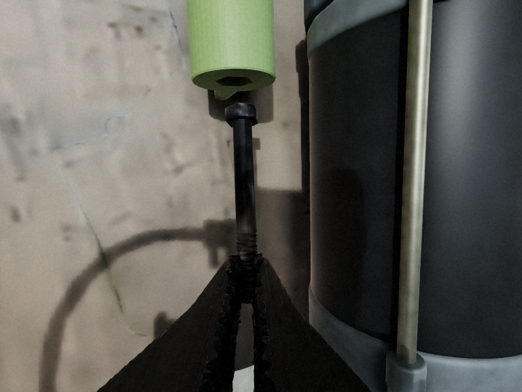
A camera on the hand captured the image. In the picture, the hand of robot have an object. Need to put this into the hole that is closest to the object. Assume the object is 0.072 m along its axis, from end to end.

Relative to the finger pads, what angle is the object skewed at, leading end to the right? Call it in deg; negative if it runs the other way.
-4
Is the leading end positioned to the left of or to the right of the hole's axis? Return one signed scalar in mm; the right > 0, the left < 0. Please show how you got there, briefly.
Leading end at [241, 109], hole at [234, 81]
Gap along the axis ≈ 10.5 mm
Pushed straight in, it lands at [240, 81]
Its miss has a component of 6.0 px to the right
Scale that way ≈ 2.6 px/mm
Offset = 6.0 / 2.6 = 2.3 mm
Answer: 2.3
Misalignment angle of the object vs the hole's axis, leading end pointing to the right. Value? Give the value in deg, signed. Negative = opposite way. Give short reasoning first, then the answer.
Leading end at [241, 109]
50 mm back along its center line: [246, 239]
If it were straight, that would be at [247, 234]
The difference has a component of 1.3 px to the left
At about 2.58 px/mm, that's 1.3 / 2.58 = 0.5 mm
Its rear end leans asin(0.5 / 50) = 1° that way, so its leading end points to the right
Answer: 1
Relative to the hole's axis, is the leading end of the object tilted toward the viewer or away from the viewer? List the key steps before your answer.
If it were straight, the object would be seen about 80° from end-on
It's seen about 64° from end-on
Its rear end leans 80 - 64 = 16° toward the viewer, so its leading end points away from the viewer
Answer: Away
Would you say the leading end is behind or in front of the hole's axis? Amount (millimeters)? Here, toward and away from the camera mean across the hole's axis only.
0.0 mm
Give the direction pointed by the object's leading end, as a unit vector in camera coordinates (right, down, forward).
[-0.05, -0.99, 0.16]
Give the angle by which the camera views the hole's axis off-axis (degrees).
75 deg
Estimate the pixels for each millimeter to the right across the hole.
2.6
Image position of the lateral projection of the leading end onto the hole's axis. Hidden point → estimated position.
[235, 109]
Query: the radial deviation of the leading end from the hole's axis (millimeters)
2.3 mm
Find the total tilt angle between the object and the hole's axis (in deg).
16 deg
